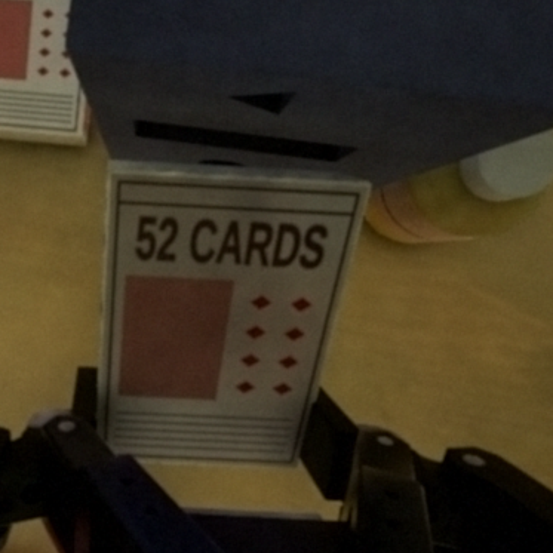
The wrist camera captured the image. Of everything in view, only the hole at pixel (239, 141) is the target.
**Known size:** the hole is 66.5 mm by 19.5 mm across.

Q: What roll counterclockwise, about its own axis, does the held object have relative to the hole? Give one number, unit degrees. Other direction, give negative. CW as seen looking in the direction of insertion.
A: -6
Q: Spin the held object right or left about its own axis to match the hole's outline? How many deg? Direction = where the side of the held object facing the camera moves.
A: left, 6 degrees
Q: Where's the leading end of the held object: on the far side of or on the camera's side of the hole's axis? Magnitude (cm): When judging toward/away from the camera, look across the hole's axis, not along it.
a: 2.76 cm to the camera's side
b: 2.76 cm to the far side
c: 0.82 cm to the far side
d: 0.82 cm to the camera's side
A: a
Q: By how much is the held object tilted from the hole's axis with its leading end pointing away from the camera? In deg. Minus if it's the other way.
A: -19
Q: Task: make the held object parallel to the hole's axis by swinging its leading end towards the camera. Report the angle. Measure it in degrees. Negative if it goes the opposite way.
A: -19
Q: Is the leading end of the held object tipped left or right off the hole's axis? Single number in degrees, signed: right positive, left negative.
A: -1
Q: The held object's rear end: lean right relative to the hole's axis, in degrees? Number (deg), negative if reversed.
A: 1
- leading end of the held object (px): (232, 170)
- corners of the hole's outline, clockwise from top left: (132, 119), (360, 148), (335, 162), (135, 136)
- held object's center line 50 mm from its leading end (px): (208, 340)
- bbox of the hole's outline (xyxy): [132, 119, 360, 162]
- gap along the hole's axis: 1.46 cm
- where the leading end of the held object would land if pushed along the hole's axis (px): (242, 113)
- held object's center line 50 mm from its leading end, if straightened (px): (201, 357)
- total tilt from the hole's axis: 19 degrees
